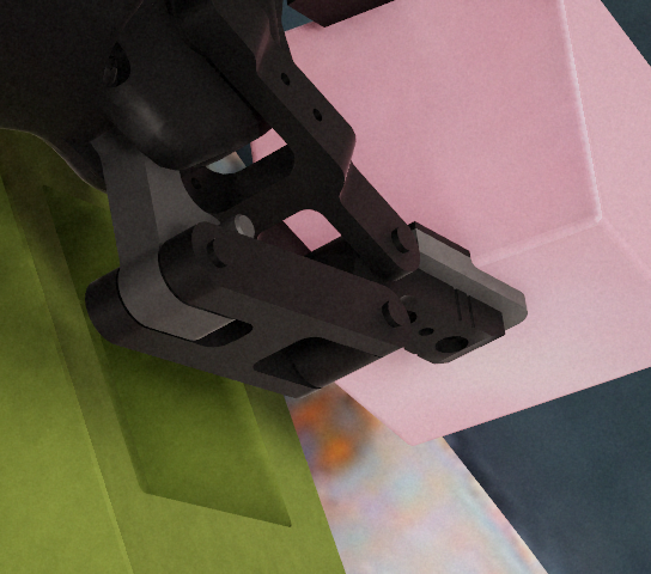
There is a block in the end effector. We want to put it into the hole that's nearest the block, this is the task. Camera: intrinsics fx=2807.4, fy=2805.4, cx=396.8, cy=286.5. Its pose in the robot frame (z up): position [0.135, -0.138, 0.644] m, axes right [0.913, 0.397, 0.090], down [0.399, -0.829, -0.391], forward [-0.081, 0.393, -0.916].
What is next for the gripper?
Tilt the block's rear end 7° toward the top of the picture, pivoting on its leading end. Twist it 12° anticlockwise, as seen from its rear end. Move the block 5 mm toward the bottom of the picture and 6 mm toward the viewer. Then slide it straight in.

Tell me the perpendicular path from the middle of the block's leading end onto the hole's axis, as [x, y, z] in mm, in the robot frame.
[3.5, -6.5, 2.9]

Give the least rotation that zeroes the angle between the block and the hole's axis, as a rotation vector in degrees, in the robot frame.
[0, -5, 6]

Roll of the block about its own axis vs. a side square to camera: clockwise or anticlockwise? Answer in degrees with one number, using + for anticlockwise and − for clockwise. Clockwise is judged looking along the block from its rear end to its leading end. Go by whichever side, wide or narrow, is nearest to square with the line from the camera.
-33
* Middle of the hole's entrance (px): [170, 360]
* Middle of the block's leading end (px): [323, 251]
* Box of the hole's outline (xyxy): [40, 183, 293, 528]
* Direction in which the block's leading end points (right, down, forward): [-0.90, 0.32, 0.31]
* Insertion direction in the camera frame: [-0.84, 0.44, 0.32]
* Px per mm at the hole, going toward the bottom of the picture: 4.7
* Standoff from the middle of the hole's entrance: 40 mm
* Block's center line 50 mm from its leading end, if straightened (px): [528, 142]
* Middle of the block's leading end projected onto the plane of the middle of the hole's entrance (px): [168, 333]
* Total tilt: 7°
